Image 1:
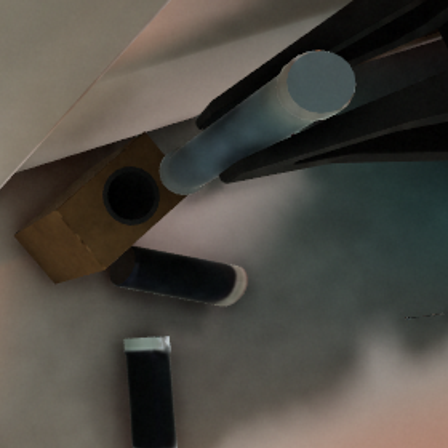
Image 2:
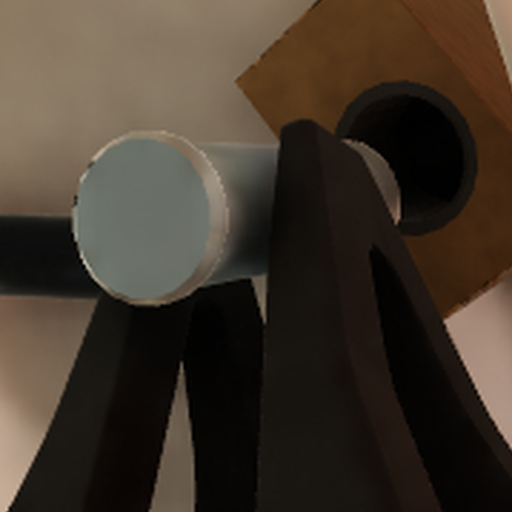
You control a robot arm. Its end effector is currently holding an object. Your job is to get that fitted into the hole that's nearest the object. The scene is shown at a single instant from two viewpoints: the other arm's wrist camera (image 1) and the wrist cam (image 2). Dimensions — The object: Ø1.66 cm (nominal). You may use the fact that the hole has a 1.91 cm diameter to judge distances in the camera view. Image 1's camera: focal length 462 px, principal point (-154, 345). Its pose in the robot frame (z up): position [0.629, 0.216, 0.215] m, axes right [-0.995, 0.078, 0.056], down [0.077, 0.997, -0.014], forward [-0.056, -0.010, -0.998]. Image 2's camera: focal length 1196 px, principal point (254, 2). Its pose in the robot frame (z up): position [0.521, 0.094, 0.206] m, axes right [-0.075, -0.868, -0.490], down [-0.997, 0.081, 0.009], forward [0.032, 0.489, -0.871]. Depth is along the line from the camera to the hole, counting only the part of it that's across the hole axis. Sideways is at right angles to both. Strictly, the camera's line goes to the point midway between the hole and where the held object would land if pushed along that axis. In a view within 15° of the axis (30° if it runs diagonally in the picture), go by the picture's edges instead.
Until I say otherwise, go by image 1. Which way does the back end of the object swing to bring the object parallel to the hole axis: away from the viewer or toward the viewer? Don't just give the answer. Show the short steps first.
If it were straight, the object would be seen about 43° from end-on
It's seen about 37° from end-on
Its back end leans 43 - 37 = 6° toward the viewer, so its leading end points away from the viewer
Final answer: away

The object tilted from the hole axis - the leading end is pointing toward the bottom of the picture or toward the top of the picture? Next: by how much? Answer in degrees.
down, 5°
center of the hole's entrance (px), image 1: (131, 195)
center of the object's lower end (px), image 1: (183, 172)
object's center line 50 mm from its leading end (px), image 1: (319, 82)
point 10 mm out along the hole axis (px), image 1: (149, 186)
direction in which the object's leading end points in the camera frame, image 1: [0.07, 0.05, 1.00]
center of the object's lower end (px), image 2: (343, 202)
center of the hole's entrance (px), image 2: (402, 158)
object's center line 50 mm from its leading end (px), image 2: (142, 217)
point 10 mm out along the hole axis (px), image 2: (375, 166)
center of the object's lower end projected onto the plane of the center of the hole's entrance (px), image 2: (407, 178)
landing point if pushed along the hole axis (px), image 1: (138, 194)
